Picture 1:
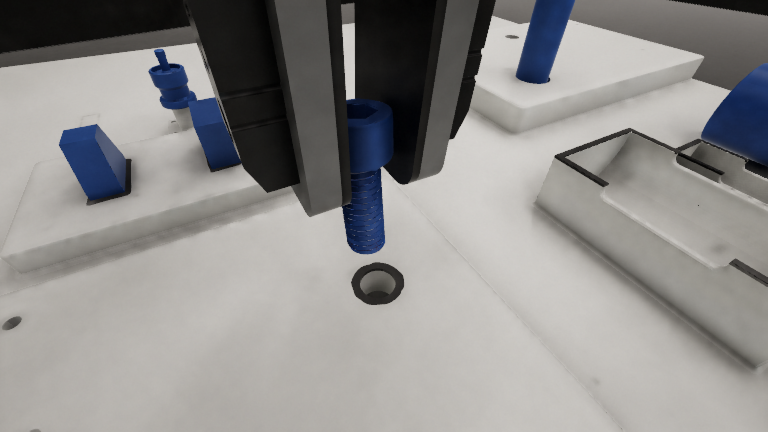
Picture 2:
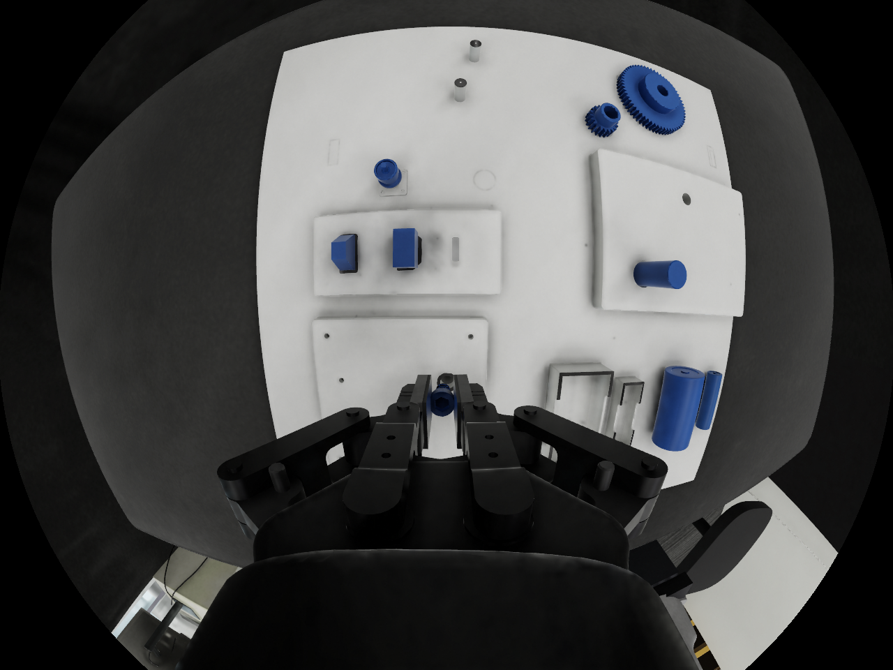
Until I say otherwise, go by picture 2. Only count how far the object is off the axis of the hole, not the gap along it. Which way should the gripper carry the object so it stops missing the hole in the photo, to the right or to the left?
It should carry it to the right.
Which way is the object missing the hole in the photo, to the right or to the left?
It's missing it to the left.
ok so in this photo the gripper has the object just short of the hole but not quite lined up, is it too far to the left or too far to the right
too far to the left
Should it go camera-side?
No.
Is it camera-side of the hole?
Yes.
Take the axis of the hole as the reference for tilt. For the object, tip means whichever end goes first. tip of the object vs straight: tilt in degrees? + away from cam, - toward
+6°
